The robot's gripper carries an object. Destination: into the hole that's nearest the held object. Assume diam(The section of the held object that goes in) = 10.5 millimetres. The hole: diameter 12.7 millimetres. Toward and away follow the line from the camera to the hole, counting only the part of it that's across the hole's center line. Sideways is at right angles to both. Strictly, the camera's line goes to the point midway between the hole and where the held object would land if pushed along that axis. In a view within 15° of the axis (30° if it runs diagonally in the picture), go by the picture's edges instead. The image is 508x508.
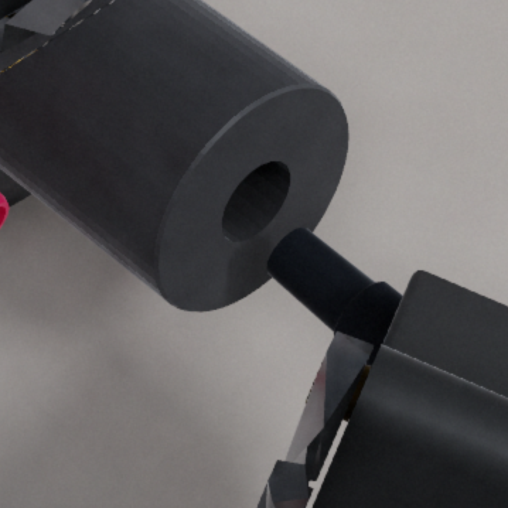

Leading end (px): (288, 251)
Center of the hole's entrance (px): (256, 201)
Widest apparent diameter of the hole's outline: 94 px
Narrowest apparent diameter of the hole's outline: 48 px
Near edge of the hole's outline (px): (236, 186)
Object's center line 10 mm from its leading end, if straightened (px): (341, 291)
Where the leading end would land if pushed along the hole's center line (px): (246, 219)
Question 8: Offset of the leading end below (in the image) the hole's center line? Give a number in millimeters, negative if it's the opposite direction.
+2.8
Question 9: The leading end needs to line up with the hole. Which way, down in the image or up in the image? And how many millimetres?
2.8 mm up
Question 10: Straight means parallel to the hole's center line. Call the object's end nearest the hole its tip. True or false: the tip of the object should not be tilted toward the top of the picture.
True
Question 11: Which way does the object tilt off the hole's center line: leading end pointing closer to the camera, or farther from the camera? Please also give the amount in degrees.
4° closer
